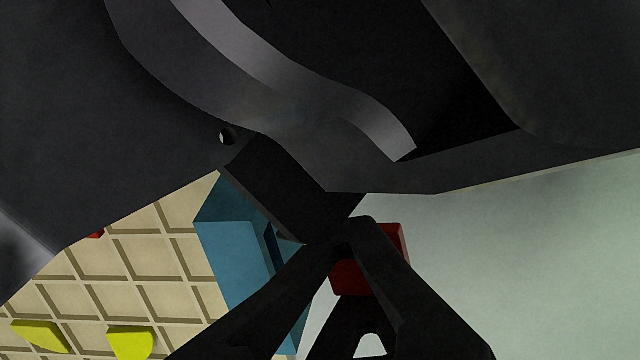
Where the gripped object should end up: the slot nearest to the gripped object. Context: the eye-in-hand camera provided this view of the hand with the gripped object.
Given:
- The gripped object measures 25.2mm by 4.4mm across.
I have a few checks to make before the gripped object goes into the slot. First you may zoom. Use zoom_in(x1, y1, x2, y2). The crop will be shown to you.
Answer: zoom_in(240, 90, 510, 360)
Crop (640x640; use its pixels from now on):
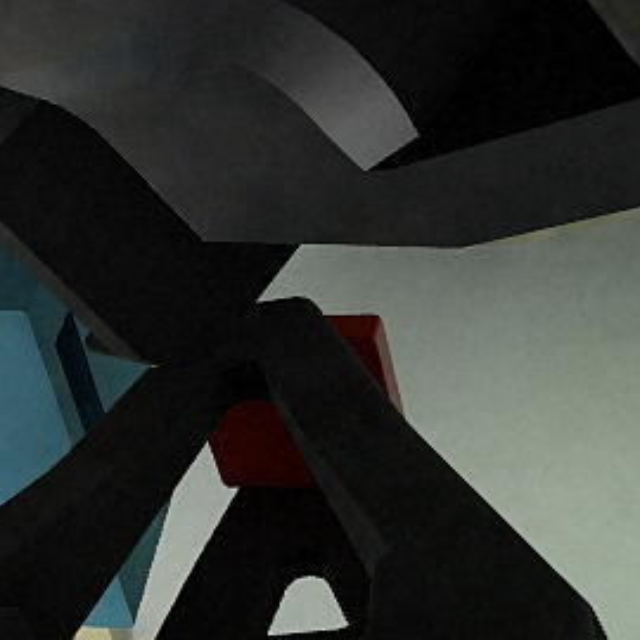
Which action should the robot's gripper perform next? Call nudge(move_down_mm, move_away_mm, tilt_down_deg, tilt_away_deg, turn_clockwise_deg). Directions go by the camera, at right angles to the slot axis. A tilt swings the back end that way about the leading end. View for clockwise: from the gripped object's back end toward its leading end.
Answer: nudge(-0.2, 4.1, 0, 5, -1)
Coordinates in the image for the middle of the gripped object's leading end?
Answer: (203, 406)
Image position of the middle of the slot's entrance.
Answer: (89, 405)
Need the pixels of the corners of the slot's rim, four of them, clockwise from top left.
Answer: (70, 306), (120, 460), (106, 498), (54, 343)
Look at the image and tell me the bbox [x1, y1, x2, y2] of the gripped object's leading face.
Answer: [172, 318, 231, 489]
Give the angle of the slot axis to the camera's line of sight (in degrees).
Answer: 69.0°
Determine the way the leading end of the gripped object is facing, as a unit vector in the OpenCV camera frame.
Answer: [-0.93, 0.05, 0.37]
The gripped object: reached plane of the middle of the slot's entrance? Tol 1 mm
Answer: No
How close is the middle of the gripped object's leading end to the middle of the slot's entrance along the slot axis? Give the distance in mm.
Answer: 17.2 mm
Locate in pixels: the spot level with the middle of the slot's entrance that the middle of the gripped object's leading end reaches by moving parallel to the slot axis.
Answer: (77, 406)
